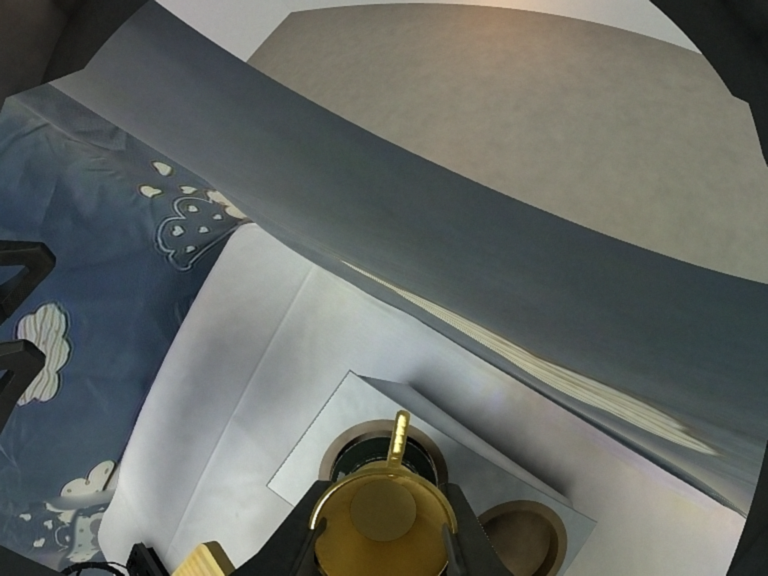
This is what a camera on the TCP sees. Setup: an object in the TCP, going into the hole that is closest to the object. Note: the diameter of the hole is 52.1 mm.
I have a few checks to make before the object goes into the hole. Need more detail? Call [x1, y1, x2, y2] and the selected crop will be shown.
[300, 356, 520, 576]
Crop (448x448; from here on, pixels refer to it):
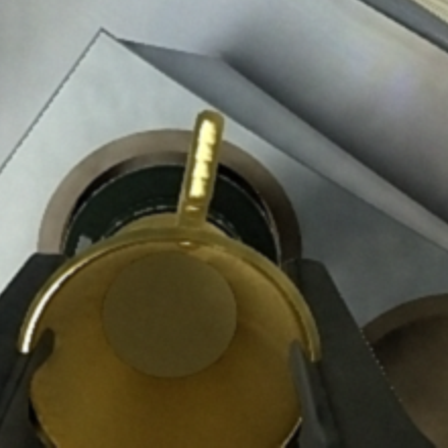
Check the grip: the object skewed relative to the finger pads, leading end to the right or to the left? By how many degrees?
1° left
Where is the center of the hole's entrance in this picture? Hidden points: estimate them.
[169, 257]
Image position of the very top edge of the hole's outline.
[169, 151]
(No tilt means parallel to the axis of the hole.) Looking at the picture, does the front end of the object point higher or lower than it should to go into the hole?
lower
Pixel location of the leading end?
[170, 268]
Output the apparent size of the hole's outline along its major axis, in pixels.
221
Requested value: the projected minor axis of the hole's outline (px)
205
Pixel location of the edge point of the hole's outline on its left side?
[59, 255]
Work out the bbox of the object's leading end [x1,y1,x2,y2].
[62, 164, 278, 369]
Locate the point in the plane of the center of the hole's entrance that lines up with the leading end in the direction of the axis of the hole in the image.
[170, 258]
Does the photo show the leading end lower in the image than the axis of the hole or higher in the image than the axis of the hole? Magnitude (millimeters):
0.3 mm lower
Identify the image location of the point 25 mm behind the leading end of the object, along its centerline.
[170, 283]
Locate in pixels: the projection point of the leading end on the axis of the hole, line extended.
[169, 267]
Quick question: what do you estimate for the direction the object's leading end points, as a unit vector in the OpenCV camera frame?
[0.00, 0.40, 0.92]
